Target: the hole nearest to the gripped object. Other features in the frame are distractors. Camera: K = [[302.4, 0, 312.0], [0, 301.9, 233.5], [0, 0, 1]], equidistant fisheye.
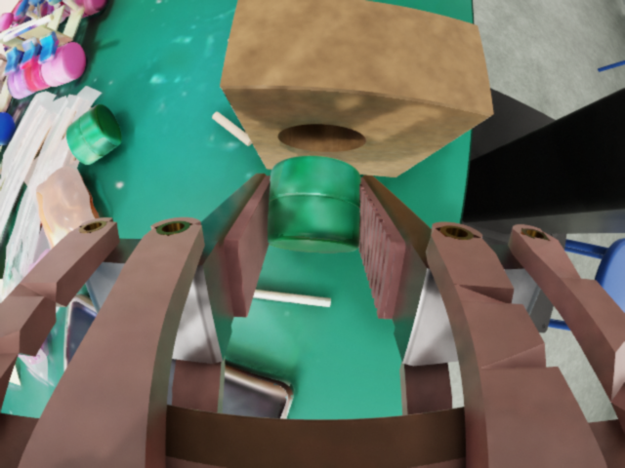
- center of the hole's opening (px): (321, 139)
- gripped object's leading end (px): (316, 173)
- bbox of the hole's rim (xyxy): [277, 124, 366, 151]
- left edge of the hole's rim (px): (278, 138)
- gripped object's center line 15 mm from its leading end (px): (313, 213)
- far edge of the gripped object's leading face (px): (315, 187)
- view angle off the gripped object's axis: 68 degrees
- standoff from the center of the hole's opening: 14.5 mm
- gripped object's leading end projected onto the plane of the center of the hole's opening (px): (318, 134)
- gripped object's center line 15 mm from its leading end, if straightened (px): (313, 215)

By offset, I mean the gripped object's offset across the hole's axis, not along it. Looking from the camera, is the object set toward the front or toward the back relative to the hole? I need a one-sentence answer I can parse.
It is set toward the front.

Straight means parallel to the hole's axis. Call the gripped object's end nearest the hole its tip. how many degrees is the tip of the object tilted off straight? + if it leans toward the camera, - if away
-10°

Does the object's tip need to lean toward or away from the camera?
It needs to lean toward the camera.

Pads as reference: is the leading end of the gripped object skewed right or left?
right

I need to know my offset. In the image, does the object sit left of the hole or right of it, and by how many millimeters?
Left of it, 1.5 mm
